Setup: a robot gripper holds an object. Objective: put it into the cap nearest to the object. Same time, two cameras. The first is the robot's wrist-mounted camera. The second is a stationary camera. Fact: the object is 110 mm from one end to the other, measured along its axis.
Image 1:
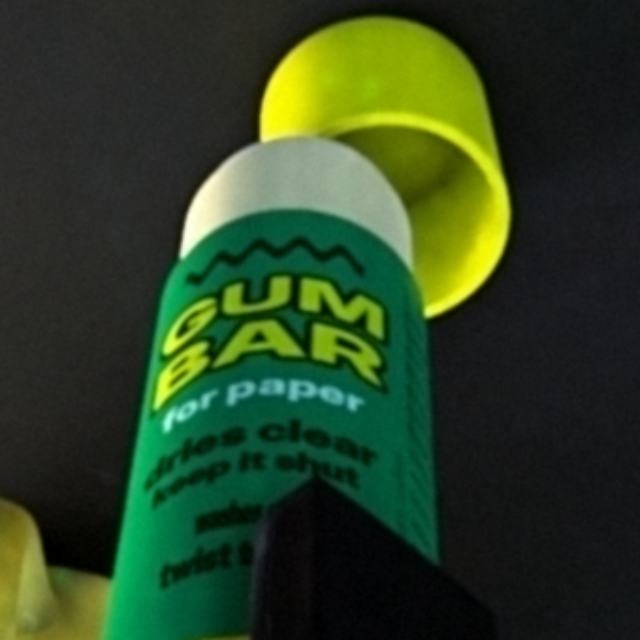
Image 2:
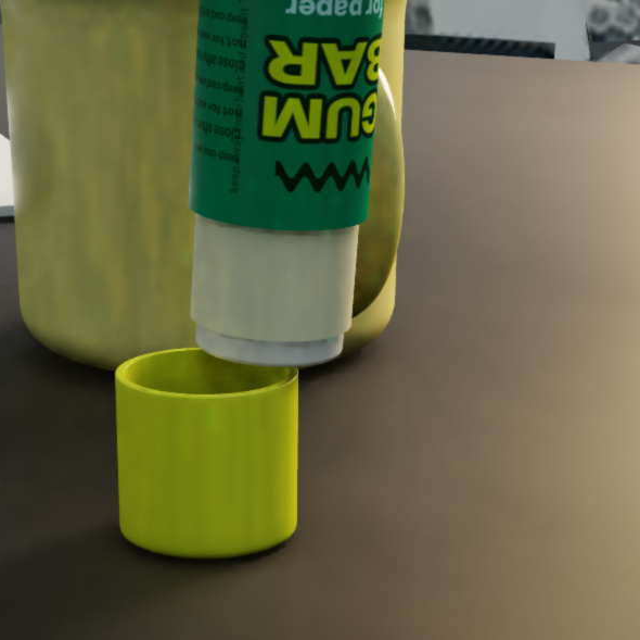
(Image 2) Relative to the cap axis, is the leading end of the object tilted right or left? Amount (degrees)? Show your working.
Leading end at (268, 347)
50 mm back along its center line: (288, 49)
If it were straight, that would be at (268, 47)
The difference has a component of 20.0 px right
At about 6.2 px/mm, that's 20.0 / 6.2 = 3.2 mm
Its back end leans asin(3.2 / 50) = 4° that way, so its leading end points left
Final answer: 4° left
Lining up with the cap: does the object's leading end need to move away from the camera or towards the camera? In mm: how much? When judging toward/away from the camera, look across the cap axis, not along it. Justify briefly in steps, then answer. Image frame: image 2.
Image 2: leading end at (268, 347), cap at (206, 371)
Image 1: leading end at (299, 224), cap at (385, 222)
Let g be the gap along the axis, d the offset away from image 2's camera, and s the offset to the right in image 2
s ≈ 10.4 mm
In image 2 it looks 3.9 mm out along the axis: 0.96 g + 0.27 d = 3.9
In image 1 it looks -1.0 mm out along the axis: 0.52 g + 0.72 d - 0.46 s = -1.0
Solving: g = 3.2 mm, d = 2.9 mm
Final answer: 2.9 mm towards
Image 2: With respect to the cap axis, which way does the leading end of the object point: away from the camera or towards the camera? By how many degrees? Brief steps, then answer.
Leading end at (268, 347)
50 mm back along its center line: (288, 49)
If it were straight, that would be at (268, 47)
The difference has a component of 0.7 px towards the camera
At about 0.76 px/mm, that's 0.7 / 0.76 = 0.9 mm
Its back end leans asin(0.9 / 50) = 1° that way, so its leading end points away from the camera
Final answer: 1° away
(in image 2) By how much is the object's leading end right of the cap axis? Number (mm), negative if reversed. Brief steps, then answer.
Leading end at (268, 347), cap at (206, 371)
Gap along the axis ≈ 3.2 mm
Pushed straight in, it lands at (268, 365)
Its miss has a component of 62.1 px right
Scale that way ≈ 5.95 px/mm
Offset = 62.1 / 5.95 = 10.4 mm
Final answer: 10.4
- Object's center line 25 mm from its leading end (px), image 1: (292, 331)
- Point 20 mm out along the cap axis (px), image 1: (394, 312)
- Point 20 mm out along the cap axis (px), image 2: (205, 253)
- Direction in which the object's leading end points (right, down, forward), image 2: [-0.07, 0.95, 0.31]
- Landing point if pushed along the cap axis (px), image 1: (298, 210)
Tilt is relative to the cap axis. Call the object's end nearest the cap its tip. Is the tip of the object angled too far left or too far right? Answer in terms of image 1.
Too far right
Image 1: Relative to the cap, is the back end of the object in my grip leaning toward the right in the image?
No
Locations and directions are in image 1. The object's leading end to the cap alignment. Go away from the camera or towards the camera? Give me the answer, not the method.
Away
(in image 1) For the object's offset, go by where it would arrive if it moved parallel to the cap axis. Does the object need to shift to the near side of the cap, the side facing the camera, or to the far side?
far
